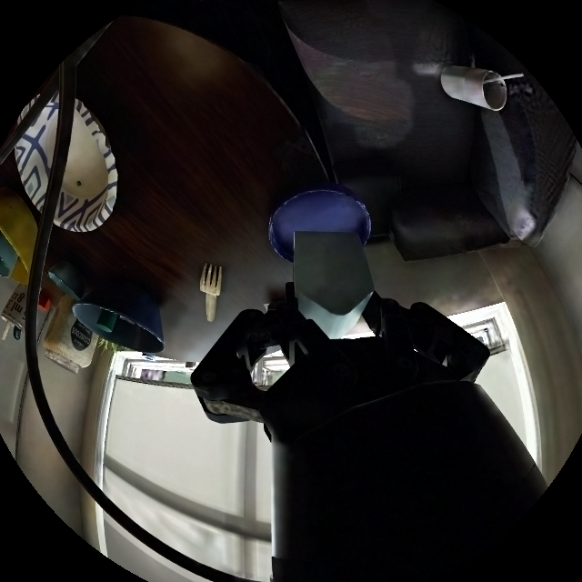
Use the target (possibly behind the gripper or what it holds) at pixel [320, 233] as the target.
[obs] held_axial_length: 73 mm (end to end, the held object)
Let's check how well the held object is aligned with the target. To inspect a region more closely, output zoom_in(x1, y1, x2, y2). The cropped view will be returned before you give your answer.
zoom_in(180, 210, 420, 450)
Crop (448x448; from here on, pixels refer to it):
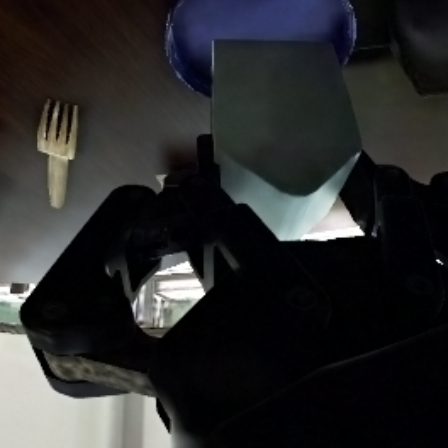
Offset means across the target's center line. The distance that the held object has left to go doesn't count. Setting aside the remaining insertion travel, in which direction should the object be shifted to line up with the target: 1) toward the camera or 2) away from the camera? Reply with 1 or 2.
1
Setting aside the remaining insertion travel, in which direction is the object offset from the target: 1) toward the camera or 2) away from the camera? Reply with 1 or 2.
2
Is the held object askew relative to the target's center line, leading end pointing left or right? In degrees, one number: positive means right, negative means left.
-1
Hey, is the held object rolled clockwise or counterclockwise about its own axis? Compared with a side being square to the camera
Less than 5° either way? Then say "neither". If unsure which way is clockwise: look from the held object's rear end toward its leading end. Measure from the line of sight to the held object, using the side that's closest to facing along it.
Clockwise
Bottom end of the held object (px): (266, 81)
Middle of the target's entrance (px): (262, 44)
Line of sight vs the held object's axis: 46°
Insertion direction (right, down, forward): [0.01, -0.82, 0.58]
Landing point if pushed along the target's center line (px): (262, 50)
